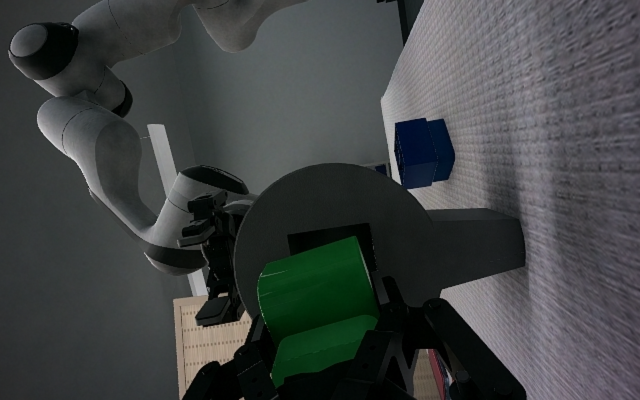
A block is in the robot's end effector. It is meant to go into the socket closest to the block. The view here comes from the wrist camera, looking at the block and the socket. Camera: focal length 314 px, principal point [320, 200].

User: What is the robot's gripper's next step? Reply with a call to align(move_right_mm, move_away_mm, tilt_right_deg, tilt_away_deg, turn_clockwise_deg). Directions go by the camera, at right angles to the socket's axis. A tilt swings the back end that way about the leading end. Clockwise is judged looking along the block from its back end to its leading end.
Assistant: align(2.0, -5.7, -5, -2, 9)

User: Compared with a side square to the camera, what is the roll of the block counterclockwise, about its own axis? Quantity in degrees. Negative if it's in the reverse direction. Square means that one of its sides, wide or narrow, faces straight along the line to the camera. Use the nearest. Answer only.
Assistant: +23

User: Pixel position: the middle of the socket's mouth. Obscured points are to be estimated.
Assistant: [334, 269]

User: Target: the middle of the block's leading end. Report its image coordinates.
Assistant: [325, 292]

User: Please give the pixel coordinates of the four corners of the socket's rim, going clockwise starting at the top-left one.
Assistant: [286, 234], [369, 222], [382, 304], [301, 313]

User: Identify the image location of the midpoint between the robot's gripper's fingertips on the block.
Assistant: [325, 300]

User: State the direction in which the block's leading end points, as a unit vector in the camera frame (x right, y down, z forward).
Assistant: [0.05, -0.17, 0.98]

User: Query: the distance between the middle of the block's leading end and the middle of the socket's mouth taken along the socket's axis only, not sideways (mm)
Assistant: 34 mm

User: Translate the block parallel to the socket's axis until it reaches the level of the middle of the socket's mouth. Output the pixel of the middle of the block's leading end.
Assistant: [330, 275]

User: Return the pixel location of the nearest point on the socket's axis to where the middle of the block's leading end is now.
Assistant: [330, 285]

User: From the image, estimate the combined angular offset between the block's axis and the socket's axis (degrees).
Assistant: 5 degrees

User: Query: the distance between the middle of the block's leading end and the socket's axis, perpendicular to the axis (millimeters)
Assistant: 6 mm
